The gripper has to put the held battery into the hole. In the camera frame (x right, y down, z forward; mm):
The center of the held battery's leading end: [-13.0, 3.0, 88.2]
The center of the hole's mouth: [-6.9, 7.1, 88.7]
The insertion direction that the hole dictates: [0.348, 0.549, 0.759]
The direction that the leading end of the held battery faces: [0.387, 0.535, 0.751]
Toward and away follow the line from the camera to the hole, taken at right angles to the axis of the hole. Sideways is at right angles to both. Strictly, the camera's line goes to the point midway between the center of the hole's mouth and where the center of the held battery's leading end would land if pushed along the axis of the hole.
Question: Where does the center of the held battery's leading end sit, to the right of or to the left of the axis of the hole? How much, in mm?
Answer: left, 2.0 mm
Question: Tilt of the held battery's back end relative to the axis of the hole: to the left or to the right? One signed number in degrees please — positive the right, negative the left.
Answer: -2
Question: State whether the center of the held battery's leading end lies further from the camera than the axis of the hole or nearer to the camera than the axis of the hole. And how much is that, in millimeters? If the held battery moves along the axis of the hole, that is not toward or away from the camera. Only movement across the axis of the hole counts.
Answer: further, 5.3 mm
